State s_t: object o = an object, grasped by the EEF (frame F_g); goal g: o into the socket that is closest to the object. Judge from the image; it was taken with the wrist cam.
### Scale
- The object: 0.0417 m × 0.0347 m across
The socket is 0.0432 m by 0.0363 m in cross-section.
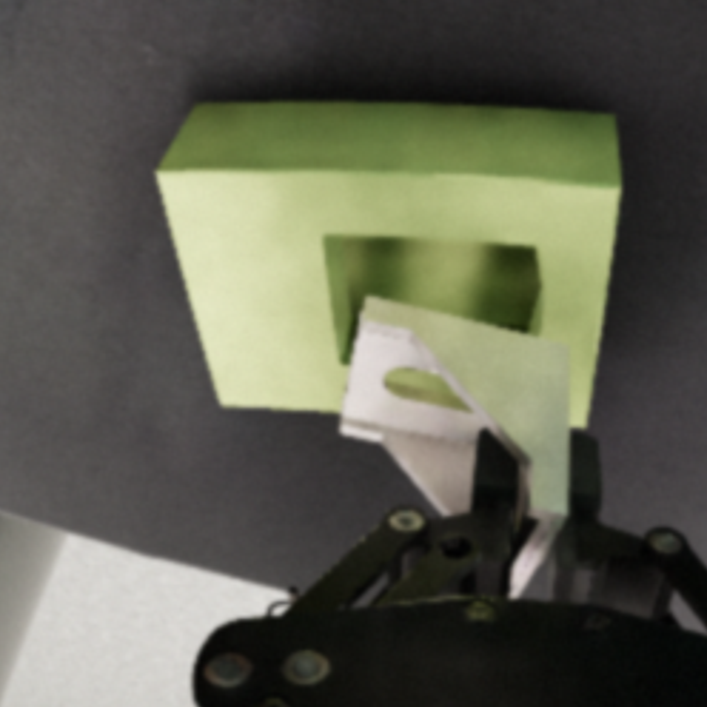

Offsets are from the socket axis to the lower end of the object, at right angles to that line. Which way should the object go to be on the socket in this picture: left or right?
left
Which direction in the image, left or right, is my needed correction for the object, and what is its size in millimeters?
Left, 5.3 mm
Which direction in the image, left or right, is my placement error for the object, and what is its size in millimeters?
Right, 5.3 mm
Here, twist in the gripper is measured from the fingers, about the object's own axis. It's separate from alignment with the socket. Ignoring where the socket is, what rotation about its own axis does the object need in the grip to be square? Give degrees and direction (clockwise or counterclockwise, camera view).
12° counterclockwise
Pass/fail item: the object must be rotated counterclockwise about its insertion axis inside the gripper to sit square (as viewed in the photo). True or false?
True
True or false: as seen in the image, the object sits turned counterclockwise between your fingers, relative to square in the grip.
False
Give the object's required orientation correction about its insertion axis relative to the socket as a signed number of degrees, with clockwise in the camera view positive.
-13°
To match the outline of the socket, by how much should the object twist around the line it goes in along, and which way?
Anticlockwise, 13°.
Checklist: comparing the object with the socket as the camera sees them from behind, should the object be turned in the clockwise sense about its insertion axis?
No
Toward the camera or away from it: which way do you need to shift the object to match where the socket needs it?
Toward
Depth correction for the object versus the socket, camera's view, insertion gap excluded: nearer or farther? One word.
nearer
